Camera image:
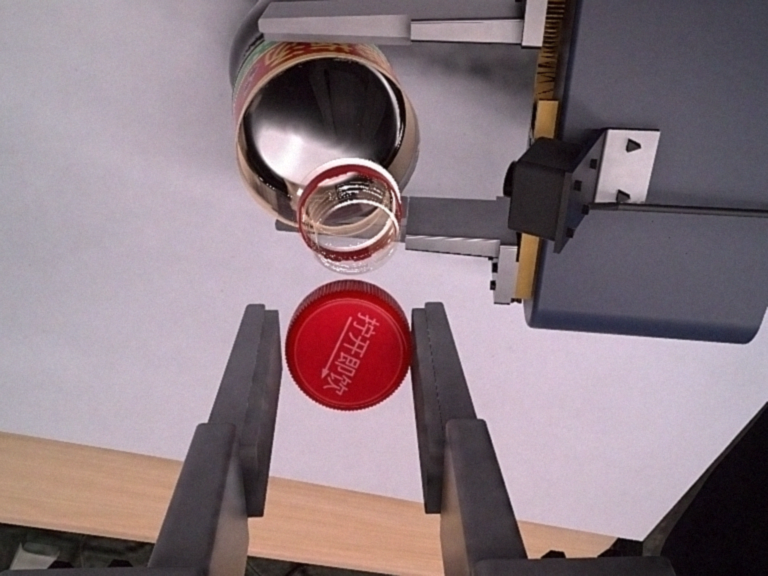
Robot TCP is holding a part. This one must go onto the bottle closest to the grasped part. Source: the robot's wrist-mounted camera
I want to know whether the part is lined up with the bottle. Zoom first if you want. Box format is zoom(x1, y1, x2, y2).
zoom(180, 120, 510, 450)
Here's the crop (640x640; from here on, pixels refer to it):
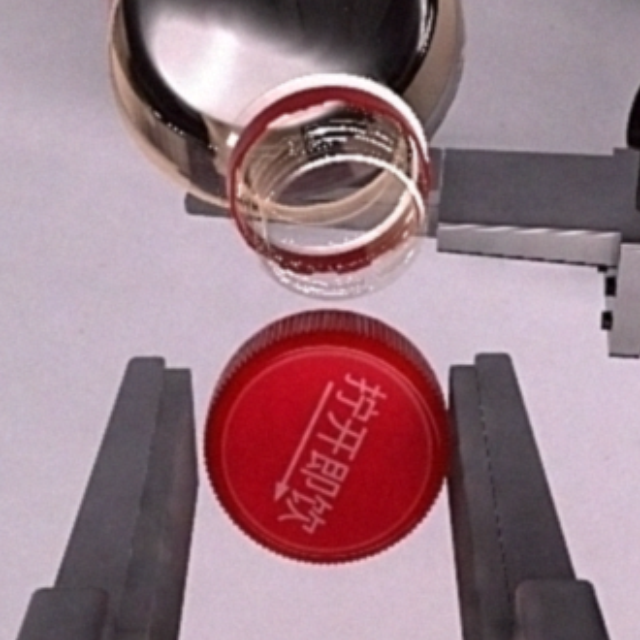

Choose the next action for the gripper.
Tilt the part's back end 3.7° to the right and 24.5° away from the viewer, pivoting on its leading end. Shift the part 9 mm to the right and 5 mm toward the viewer. Then slide it straight on.

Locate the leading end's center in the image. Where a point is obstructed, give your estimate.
(328,423)

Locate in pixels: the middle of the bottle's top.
(342,229)

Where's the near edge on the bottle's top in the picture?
(323,154)

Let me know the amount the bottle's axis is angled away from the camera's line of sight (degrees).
32.7

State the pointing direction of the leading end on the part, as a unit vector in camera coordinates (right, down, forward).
[-0.03, -0.21, 0.98]

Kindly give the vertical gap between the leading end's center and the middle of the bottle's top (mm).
36

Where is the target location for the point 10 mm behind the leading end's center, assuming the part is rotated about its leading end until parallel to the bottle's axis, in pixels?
(341,475)

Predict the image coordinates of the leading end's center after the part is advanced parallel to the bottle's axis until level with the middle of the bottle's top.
(291,271)

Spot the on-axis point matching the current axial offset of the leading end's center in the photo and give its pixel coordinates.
(387,377)
